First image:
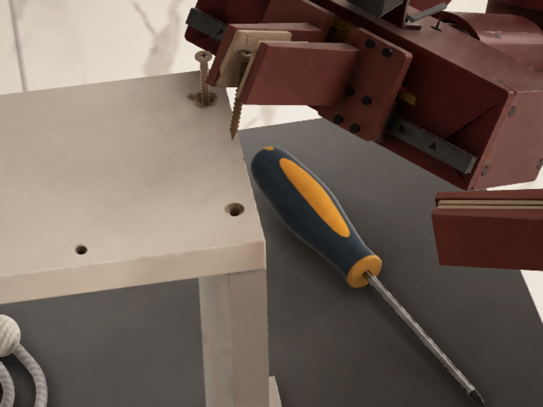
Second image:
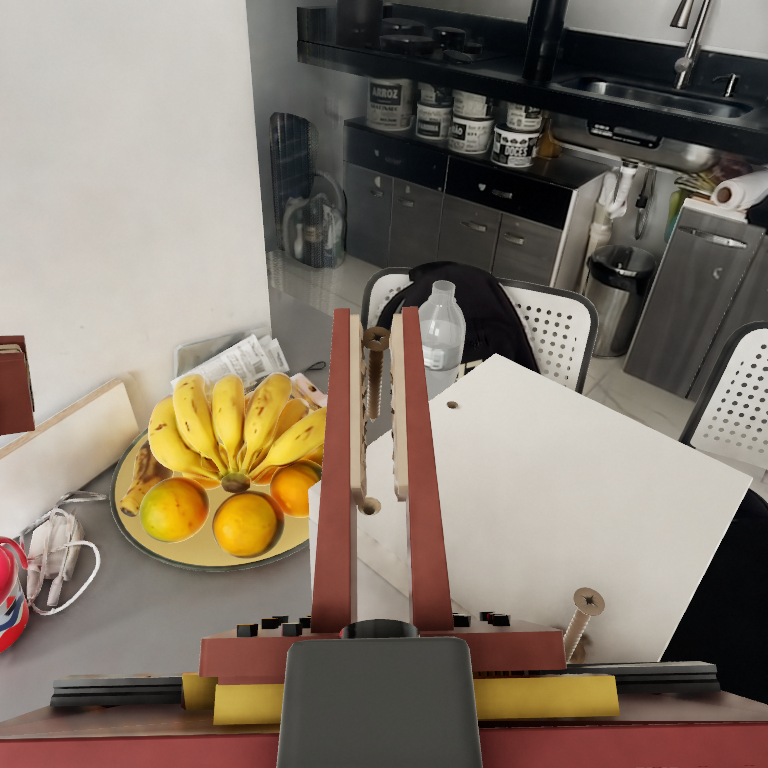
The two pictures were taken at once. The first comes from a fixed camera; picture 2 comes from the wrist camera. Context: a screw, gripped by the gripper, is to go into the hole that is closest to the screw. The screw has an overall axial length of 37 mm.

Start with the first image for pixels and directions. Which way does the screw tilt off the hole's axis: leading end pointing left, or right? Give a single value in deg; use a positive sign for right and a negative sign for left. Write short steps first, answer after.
Leading end at [231, 141]
30 mm back along its center line: [244, 69]
If it were straight, that would be at [229, 77]
The difference has a component of 15.1 px right
At about 2.76 px/mm, that's 15.1 / 2.76 = 5.5 mm
Its upper end leans asin(5.5 / 30) = 11° that way, so its leading end points left
Answer: -11

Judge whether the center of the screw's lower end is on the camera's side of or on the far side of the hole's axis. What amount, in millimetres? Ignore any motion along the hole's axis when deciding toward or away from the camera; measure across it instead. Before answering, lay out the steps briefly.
The first image: leading end at [231, 141], hole at [234, 209]
The second image: leading end at [372, 423], hole at [369, 506]
Let g be the gap along the axis, d the offset away from the first image's camera, and s the offset to the right in the first image
s ≈ 0.0 mm
In the first image it looks 25.4 mm out along the axis: 0.74 g + 0.67 d = 25.4
In the second image it looks 23.0 mm out along the axis: 0.65 g - 0.57 d - 0.51 s = 23.0
Solving: g = 34.9 mm, d = -0.6 mm
Answer: Camera's side, 0.6 mm

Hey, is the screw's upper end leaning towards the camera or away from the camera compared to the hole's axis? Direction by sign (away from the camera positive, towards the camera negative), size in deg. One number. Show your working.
If it were straight, the screw would be seen about 50° from end-on
It's seen about 62° from end-on
Its upper end leans 62 - 50 = 12° away from the camera, so its leading end points towards the camera
Answer: +12

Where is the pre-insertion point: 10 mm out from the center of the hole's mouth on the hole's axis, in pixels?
[233, 190]

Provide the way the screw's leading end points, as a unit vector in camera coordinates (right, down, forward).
[-0.16, 0.86, 0.49]

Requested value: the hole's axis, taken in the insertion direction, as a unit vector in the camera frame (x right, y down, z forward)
[0.02, 0.74, 0.67]

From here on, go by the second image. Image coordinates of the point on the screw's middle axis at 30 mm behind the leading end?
[376, 355]

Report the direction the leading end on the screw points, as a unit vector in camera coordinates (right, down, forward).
[-0.05, 0.59, 0.80]

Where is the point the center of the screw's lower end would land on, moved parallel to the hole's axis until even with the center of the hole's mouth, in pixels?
[368, 505]

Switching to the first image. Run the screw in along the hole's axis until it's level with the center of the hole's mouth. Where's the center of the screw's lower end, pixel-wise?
[234, 210]
